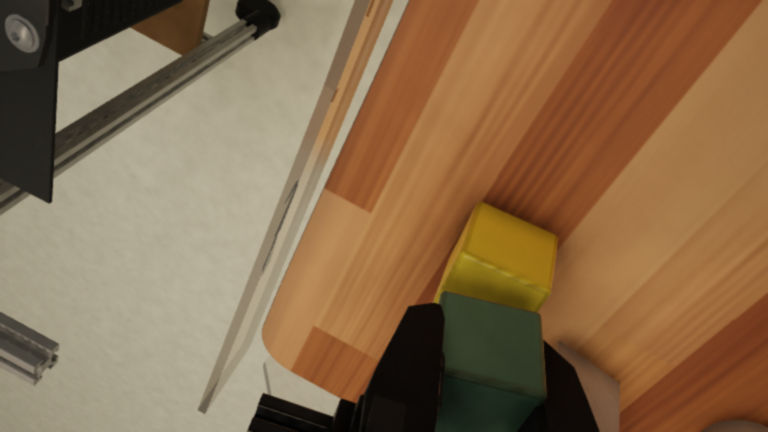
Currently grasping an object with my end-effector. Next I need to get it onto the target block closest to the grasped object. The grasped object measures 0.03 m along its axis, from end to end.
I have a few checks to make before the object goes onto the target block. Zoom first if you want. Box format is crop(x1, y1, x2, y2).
crop(360, 162, 630, 432)
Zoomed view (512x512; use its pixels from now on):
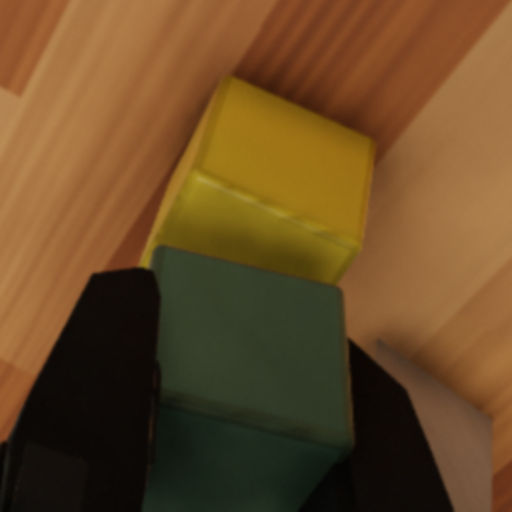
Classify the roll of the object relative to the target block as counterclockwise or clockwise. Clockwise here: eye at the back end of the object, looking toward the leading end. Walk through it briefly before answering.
Across its leading end, its midline runs from [135, 305] to [318, 349]
Matched to the target block, that would run from [138, 296] to [313, 358]
So it's rolled about 8° counterclockwise
So: Counterclockwise
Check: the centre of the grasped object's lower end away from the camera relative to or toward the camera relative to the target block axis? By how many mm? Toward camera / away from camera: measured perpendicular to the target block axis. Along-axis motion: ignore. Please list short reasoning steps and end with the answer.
Leading end at [226, 327], target block at [241, 269]
Gap along the axis ≈ 13.6 mm
Pushed straight on, it lands at [242, 268]
Its miss has a component of 1.3 px toward the camera
Scale that way ≈ 4.65 px/mm
Offset = 1.3 / 4.65 = 0.3 mm
So: 0.3 mm toward
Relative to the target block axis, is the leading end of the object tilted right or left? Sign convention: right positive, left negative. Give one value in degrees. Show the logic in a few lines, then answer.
Leading end at [226, 327]
20 mm back along its center line: [219, 432]
If it were straight, that would be at [199, 428]
The difference has a component of 20.8 px right
At about 7.48 px/mm, that's 20.8 / 7.48 = 2.8 mm
Its back end leans asin(2.8 / 20) = 8° that way, so its leading end points left
So: -8
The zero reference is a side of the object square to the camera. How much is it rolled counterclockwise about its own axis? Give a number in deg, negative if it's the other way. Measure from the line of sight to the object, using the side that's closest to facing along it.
-12
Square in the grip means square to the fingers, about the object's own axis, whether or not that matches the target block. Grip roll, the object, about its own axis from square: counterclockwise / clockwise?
Counterclockwise
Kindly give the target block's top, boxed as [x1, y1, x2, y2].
[129, 169, 364, 360]
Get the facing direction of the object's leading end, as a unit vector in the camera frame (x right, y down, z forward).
[0.17, -0.56, 0.81]
